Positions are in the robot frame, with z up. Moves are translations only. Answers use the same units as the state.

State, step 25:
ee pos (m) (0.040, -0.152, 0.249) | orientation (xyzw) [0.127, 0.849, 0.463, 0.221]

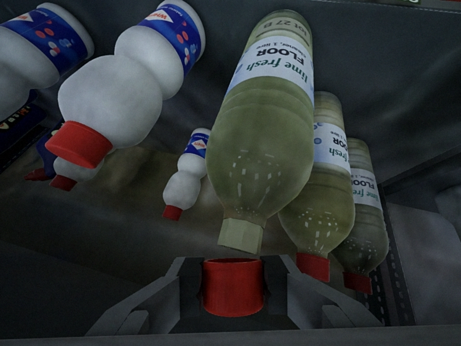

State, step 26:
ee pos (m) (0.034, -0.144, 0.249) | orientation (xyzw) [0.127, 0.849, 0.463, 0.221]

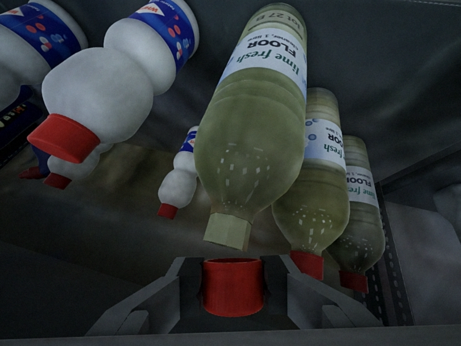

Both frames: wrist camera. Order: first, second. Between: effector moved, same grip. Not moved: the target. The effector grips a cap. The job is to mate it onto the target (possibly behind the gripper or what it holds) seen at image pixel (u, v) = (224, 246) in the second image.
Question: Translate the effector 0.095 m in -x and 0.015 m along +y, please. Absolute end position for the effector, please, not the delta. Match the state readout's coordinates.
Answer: (-0.061, -0.129, 0.249)
